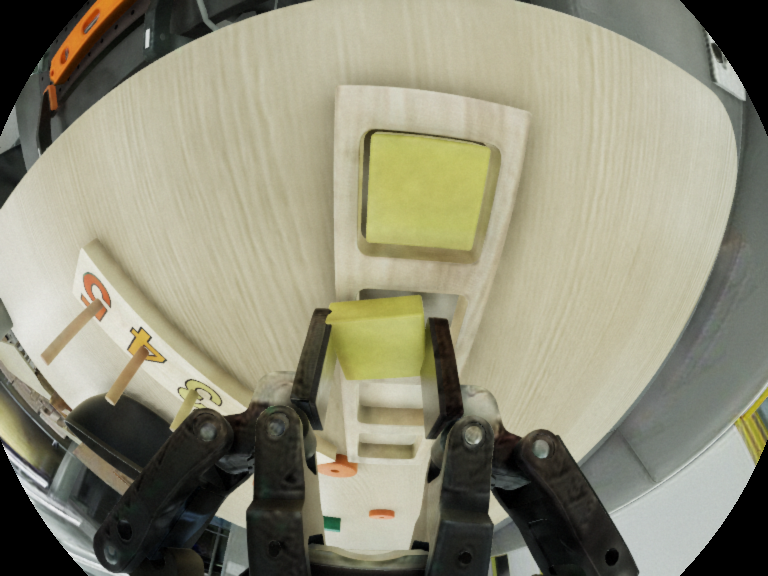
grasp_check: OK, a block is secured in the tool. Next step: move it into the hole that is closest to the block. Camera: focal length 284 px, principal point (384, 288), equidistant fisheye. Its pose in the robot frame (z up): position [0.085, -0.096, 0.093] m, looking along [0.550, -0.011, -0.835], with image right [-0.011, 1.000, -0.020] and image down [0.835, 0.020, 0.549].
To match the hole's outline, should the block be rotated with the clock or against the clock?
with

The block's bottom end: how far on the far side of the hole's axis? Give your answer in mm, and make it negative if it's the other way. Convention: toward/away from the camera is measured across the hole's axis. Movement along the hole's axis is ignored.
-3

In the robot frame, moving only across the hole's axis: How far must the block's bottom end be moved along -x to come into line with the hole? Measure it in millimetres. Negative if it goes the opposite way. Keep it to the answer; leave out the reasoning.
-2

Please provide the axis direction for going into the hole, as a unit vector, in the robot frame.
[0.00, 0.00, -1.00]

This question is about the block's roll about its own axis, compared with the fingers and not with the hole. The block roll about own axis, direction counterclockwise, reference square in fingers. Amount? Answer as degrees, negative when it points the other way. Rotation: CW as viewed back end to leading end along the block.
12

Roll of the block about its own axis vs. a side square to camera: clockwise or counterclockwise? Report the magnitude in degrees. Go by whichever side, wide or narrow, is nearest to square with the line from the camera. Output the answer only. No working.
counterclockwise, 10°

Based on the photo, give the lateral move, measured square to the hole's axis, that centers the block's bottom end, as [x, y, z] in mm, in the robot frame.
[2.3, 10.3, 0.0]

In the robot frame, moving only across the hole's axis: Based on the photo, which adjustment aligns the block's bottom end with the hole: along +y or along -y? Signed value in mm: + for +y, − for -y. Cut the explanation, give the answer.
10

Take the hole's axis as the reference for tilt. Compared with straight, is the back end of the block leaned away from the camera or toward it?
Away from the camera

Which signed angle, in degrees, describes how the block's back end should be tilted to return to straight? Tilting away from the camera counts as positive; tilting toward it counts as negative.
-3°

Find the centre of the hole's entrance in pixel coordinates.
(408, 334)

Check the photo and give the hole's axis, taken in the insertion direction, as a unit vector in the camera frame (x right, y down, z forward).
[0.02, -0.55, 0.84]

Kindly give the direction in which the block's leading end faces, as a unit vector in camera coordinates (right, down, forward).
[0.02, -0.59, 0.81]

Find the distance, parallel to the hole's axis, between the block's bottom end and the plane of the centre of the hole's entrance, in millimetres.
1 mm

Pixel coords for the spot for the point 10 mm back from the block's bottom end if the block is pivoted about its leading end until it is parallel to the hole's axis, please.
(380, 350)

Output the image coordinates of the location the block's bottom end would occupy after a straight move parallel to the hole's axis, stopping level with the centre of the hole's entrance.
(380, 329)

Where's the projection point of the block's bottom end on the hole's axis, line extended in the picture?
(408, 336)
